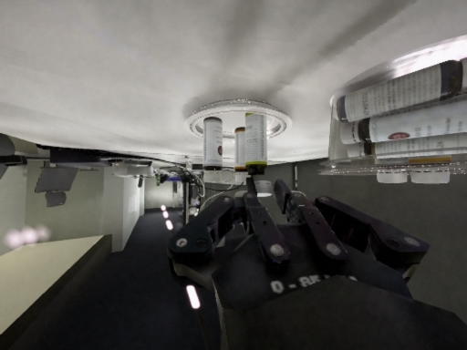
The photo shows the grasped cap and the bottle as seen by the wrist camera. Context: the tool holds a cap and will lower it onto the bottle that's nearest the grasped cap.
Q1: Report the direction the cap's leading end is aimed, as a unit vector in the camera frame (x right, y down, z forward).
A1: [0.01, -0.95, 0.31]
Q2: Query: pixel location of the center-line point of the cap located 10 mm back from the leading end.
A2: (262, 191)
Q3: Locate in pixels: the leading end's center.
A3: (261, 182)
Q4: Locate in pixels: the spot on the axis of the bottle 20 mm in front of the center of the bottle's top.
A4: (256, 193)
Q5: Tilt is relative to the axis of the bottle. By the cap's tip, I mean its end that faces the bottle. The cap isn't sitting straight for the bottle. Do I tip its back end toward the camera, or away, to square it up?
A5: Away
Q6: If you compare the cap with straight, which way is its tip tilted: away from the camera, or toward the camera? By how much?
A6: Away from the camera, 16 degrees
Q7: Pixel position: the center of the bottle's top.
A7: (256, 174)
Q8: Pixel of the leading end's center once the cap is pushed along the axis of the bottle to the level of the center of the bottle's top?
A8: (261, 174)
